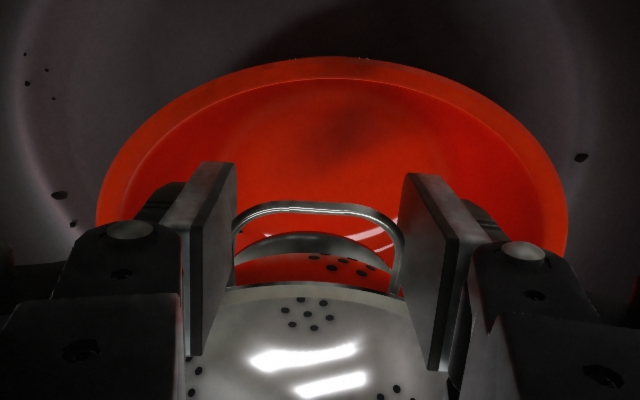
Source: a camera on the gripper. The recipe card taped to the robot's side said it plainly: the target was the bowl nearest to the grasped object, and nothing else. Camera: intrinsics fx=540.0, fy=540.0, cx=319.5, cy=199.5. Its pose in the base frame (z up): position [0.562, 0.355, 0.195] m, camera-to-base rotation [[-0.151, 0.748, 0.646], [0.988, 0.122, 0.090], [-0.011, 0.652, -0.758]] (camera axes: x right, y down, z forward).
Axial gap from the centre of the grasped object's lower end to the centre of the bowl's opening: 1.97 cm

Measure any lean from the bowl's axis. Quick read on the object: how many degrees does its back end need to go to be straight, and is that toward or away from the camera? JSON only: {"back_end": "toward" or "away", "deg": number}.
{"back_end": "away", "deg": 2.0}

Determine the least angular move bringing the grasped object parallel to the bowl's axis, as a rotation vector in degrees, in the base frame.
[0, 2, 0]

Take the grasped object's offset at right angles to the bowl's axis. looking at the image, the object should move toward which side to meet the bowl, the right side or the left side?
the right side

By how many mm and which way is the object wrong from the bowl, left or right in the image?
7.3 mm left
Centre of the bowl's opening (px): [330, 269]

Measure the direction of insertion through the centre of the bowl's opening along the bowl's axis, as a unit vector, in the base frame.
[0.00, 0.00, -1.00]
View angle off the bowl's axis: 48.1 degrees
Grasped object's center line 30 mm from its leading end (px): [305, 380]
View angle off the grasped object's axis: 48.9 degrees

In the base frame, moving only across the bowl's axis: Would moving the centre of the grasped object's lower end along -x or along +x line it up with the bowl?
+x

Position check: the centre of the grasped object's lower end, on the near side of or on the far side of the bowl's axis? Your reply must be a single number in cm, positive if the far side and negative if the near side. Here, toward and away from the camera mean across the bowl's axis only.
-0.90

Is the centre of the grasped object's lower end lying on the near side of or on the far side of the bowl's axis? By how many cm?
Near side, 0.90 cm
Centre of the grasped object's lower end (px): [308, 296]
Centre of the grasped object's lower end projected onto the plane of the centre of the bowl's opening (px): [309, 251]

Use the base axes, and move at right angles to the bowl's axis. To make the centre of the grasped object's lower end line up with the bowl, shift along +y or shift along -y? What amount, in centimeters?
+y, 0.85 cm
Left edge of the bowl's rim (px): [114, 266]
